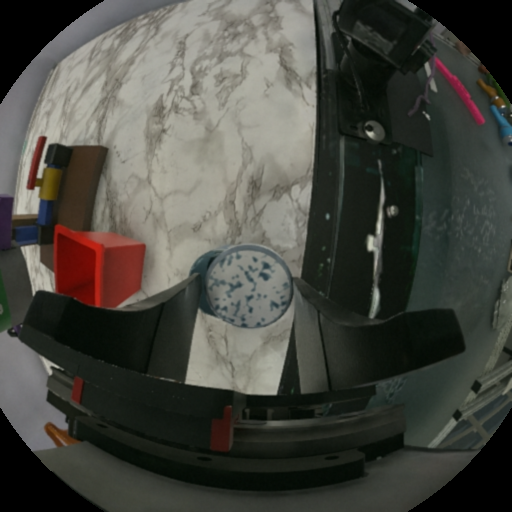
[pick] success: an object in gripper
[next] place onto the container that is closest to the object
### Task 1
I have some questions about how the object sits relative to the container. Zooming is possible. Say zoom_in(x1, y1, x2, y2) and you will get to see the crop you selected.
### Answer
zoom_in(150, 150, 370, 370)
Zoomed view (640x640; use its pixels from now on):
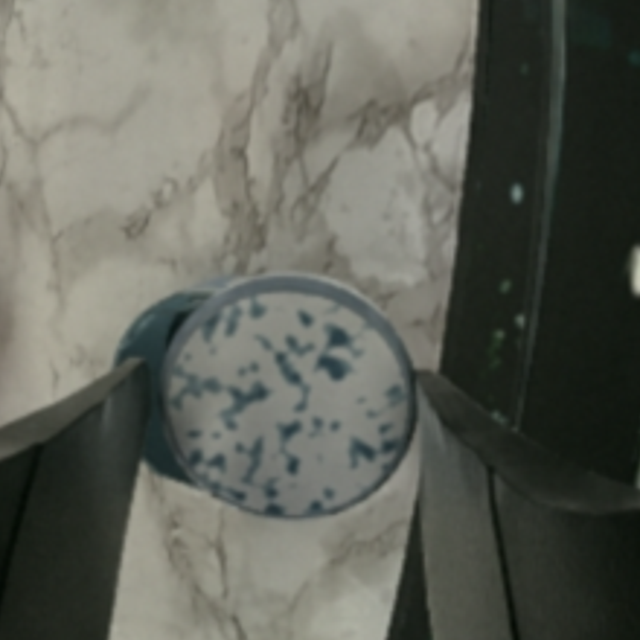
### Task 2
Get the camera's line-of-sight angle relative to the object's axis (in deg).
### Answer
19.4°
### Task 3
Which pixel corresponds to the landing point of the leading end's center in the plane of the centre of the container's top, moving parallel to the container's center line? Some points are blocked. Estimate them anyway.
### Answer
(295, 380)
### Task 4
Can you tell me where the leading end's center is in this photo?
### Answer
(289, 396)
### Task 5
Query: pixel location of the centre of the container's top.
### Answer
(198, 401)
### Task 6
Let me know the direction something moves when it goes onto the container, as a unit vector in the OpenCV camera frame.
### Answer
[0.09, -0.15, 0.98]
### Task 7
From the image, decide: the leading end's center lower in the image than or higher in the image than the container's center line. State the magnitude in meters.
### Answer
Higher, 0.0073 m
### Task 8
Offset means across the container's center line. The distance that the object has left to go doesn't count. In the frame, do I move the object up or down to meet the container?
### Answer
down
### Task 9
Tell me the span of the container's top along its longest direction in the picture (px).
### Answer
194 px
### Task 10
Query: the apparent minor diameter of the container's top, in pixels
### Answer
176 px
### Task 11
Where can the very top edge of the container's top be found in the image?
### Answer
(194, 302)
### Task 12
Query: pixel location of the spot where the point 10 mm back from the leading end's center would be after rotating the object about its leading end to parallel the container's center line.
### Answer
(284, 408)
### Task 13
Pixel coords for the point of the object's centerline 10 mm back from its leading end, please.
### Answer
(286, 409)
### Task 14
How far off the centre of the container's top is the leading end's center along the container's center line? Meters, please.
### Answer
0.0150 m
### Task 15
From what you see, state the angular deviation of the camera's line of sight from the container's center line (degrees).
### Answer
23.4°
